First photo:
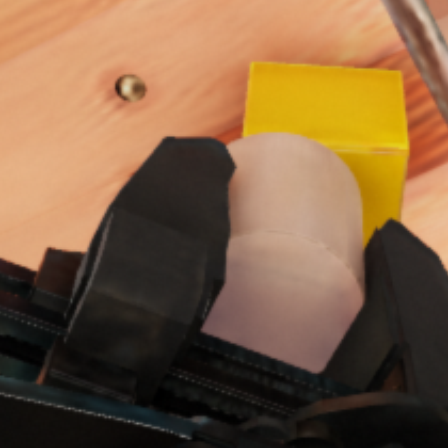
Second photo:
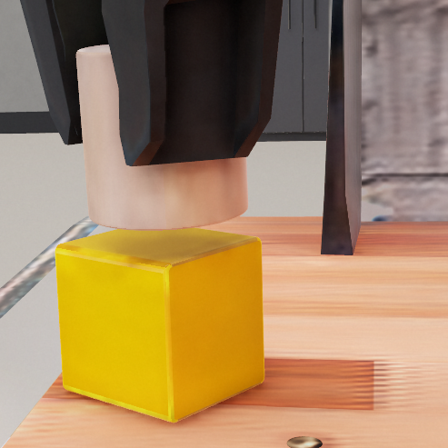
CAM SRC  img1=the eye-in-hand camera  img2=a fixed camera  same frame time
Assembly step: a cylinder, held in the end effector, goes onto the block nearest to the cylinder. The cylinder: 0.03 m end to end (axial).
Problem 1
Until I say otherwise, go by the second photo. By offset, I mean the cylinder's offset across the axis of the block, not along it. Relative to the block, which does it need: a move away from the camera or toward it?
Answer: away
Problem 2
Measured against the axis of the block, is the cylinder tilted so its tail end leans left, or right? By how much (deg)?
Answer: left, 1 degree
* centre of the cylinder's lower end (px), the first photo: (277, 205)
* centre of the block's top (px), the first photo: (321, 210)
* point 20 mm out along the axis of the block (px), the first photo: (319, 278)
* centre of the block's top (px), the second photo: (157, 240)
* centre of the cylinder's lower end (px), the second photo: (168, 212)
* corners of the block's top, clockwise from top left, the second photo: (52, 244), (150, 219), (263, 235), (166, 265)
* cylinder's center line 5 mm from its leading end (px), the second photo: (166, 185)
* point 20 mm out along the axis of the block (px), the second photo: (153, 135)
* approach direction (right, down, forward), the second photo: [0.04, 0.97, 0.25]
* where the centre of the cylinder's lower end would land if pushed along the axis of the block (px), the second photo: (169, 250)
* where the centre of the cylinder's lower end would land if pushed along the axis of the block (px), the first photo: (278, 182)
